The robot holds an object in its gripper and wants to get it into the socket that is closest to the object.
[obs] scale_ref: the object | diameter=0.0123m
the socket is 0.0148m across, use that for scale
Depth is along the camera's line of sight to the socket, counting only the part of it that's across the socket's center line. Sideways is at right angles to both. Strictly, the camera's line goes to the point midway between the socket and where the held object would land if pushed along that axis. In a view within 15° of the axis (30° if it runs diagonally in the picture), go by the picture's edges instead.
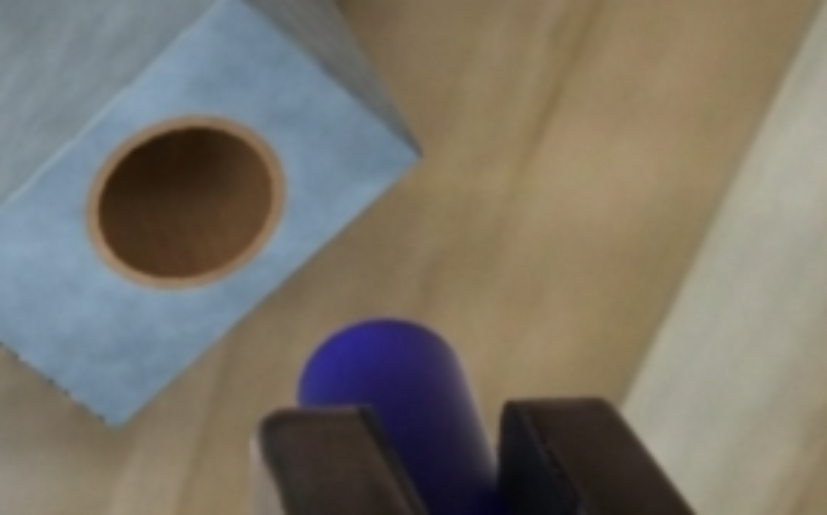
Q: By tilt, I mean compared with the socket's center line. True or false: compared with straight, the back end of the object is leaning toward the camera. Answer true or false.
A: true
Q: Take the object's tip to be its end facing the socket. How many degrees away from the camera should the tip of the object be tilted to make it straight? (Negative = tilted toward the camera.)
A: -9°
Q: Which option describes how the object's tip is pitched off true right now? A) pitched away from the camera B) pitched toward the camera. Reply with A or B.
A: A
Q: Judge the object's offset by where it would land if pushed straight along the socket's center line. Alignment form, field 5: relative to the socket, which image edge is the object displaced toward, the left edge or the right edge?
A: Right edge
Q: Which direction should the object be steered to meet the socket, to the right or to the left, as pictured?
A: It should be steered to the left.
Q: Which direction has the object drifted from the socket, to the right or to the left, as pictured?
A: It has drifted to the right.
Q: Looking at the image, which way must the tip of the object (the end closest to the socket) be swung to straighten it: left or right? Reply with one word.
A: left
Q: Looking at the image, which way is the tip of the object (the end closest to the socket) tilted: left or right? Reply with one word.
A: right
